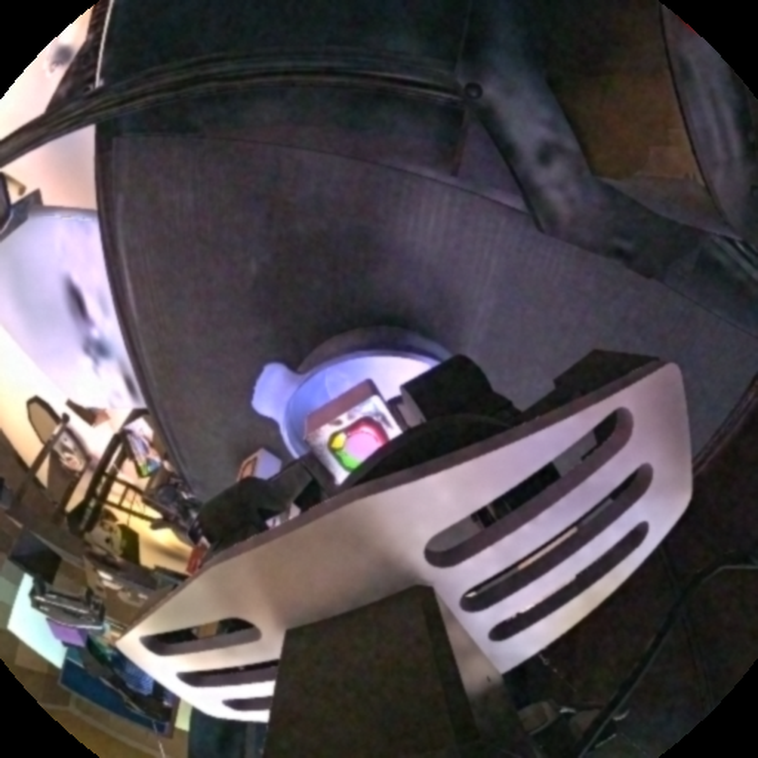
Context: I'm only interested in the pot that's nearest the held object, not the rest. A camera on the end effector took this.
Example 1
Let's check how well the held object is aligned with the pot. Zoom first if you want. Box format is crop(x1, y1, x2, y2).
crop(170, 70, 640, 540)
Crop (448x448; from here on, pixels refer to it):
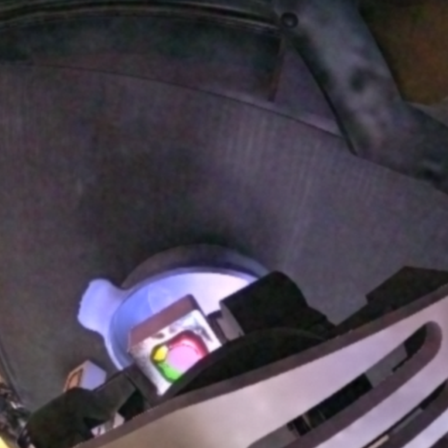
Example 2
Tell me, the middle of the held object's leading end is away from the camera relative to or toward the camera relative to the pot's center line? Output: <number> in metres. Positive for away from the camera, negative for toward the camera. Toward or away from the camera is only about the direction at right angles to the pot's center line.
-0.0216
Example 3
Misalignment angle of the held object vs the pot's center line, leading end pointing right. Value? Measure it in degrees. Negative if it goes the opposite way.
-8.4
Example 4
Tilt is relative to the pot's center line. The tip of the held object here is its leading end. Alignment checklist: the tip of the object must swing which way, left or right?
right
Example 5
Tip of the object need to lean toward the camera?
Yes
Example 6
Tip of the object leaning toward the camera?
No
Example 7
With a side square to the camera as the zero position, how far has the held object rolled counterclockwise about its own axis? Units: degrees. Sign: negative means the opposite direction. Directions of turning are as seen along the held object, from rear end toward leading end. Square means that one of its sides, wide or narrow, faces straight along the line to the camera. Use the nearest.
+20.9
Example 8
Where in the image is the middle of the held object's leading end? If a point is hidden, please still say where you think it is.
(177, 337)
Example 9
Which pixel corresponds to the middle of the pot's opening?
(201, 349)
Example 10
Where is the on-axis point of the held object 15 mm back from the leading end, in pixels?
(180, 351)
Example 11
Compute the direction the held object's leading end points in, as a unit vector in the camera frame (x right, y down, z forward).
[-0.16, -0.34, 0.93]
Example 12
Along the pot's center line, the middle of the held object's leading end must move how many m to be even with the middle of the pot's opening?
0.0111 m
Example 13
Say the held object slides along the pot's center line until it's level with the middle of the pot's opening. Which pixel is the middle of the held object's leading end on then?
(178, 323)
